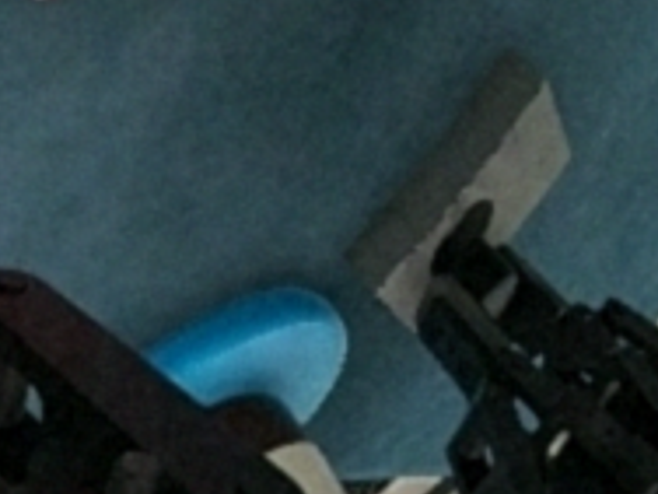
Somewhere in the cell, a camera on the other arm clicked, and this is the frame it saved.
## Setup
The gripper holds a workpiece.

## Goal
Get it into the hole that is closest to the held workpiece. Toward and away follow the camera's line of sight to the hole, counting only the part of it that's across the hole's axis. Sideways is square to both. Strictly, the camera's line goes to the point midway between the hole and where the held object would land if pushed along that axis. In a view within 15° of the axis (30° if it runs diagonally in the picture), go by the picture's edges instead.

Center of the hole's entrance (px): [462, 239]
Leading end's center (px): [456, 272]
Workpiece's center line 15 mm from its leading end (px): [482, 301]
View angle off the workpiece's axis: 71°
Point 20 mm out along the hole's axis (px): [497, 280]
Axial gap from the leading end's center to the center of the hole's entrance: 1.5 mm
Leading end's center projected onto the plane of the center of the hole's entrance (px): [454, 269]
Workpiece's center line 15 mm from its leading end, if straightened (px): [481, 302]
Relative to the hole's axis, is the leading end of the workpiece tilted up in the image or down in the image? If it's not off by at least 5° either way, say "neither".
neither
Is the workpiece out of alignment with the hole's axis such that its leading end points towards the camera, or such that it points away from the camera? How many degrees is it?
Towards, 1°
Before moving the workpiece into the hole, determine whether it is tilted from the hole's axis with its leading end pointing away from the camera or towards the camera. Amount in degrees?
Towards, 1°
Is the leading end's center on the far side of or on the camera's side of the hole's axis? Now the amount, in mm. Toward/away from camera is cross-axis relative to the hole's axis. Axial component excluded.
Hard to tell from this view: probably between 5.0 mm to the far side and 20.0 mm to the far side. A closer look or another angle would help.
